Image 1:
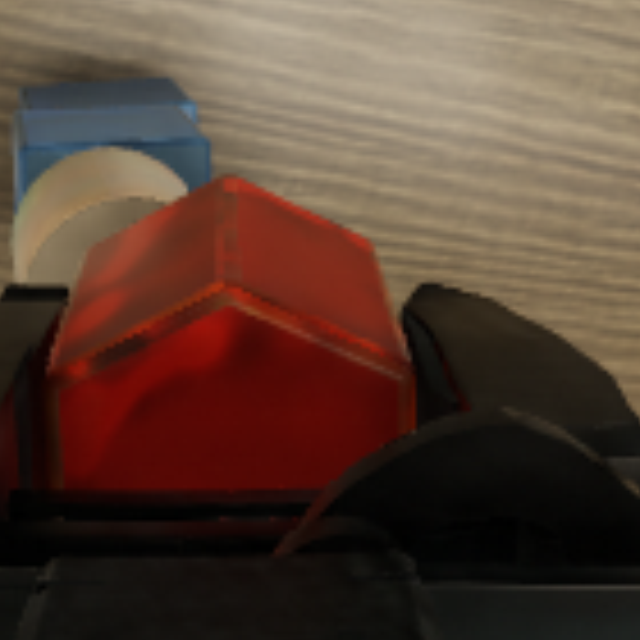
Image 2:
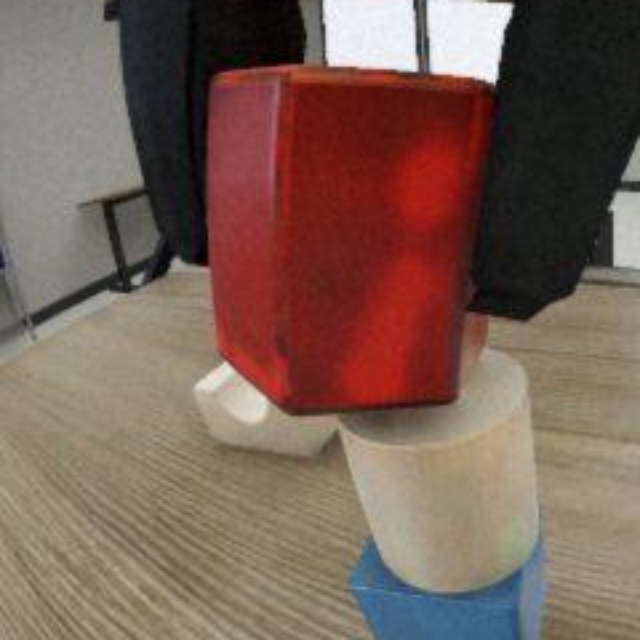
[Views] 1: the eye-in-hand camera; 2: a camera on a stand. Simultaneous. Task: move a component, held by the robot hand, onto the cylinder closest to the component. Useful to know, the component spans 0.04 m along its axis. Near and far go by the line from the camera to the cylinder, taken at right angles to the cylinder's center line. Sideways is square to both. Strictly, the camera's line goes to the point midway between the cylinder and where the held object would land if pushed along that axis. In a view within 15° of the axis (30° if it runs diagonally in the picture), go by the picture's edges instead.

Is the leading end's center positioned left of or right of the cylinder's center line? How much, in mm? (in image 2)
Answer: 10 mm left

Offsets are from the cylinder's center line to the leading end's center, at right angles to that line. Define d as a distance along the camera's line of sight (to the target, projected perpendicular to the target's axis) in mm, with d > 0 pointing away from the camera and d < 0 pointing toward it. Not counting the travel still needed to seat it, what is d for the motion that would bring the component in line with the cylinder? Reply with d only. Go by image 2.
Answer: -7

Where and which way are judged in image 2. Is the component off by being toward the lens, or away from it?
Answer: Away from the lens, 7 mm.

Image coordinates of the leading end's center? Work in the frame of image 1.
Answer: [228, 319]

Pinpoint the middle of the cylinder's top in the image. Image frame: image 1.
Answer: [131, 302]

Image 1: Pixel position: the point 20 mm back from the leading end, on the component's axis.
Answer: [228, 385]

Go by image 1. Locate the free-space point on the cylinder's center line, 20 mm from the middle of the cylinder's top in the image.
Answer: [153, 356]

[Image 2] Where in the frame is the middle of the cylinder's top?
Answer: [429, 386]

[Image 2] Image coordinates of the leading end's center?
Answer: [354, 353]

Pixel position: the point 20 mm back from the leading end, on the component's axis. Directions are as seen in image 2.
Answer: [357, 222]

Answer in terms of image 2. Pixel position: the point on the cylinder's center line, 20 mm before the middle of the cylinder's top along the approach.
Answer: [408, 252]

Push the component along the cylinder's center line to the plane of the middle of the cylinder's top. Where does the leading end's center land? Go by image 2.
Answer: [360, 378]

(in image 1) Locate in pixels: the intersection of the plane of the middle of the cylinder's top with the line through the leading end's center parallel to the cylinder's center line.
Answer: [222, 308]
